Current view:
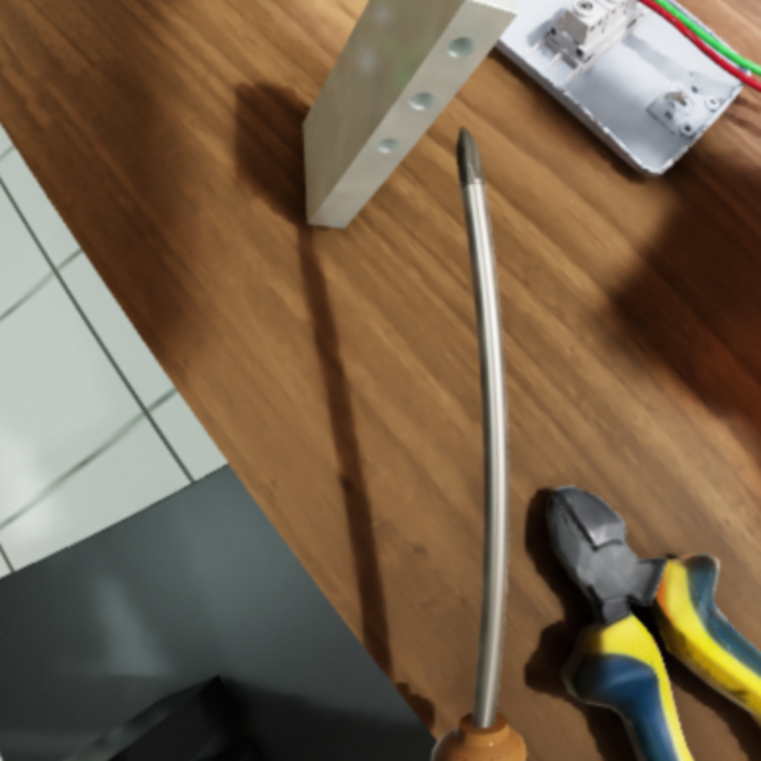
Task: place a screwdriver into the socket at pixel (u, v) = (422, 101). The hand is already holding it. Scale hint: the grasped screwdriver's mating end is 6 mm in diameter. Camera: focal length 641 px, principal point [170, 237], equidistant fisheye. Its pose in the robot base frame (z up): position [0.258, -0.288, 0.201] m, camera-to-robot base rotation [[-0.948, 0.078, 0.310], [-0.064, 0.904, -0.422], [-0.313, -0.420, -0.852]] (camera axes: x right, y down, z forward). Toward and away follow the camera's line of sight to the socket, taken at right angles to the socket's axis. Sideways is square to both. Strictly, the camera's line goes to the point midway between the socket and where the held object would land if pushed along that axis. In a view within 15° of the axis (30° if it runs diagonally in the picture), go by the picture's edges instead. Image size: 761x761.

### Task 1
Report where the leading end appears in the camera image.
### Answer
[462, 127]
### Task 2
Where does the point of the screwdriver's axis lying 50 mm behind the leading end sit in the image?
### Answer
[489, 339]
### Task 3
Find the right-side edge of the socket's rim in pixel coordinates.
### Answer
[435, 98]
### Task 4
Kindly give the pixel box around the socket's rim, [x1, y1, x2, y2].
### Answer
[408, 92, 435, 109]
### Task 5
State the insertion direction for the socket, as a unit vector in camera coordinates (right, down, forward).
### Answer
[0.06, -0.90, 0.42]
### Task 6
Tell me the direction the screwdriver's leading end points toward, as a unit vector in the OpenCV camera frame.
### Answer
[-0.03, -0.98, 0.22]
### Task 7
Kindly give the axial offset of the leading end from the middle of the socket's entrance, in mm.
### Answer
10.2 mm
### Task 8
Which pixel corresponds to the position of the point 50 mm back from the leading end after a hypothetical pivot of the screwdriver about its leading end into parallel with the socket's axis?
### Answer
[494, 330]
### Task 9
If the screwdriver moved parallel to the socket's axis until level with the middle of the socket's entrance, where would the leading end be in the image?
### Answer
[455, 93]
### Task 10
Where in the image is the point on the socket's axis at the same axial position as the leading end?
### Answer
[428, 134]
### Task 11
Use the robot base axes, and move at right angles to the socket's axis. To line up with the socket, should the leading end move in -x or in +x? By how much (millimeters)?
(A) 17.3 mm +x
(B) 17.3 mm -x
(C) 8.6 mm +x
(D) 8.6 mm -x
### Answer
C
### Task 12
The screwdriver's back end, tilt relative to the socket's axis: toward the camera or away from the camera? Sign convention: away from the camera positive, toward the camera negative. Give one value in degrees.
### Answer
13
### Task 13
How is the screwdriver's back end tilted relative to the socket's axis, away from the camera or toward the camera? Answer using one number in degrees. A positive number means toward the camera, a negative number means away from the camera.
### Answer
-13
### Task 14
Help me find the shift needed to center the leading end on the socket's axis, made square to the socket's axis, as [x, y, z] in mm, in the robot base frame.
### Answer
[8.6, 0.0, -2.0]
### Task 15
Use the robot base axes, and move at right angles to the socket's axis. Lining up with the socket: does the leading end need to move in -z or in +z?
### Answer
-z
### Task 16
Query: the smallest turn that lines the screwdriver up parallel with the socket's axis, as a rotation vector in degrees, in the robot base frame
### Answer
[13, 0, -1]
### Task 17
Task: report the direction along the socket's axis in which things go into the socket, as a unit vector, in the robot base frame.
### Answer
[0.00, -1.00, 0.00]
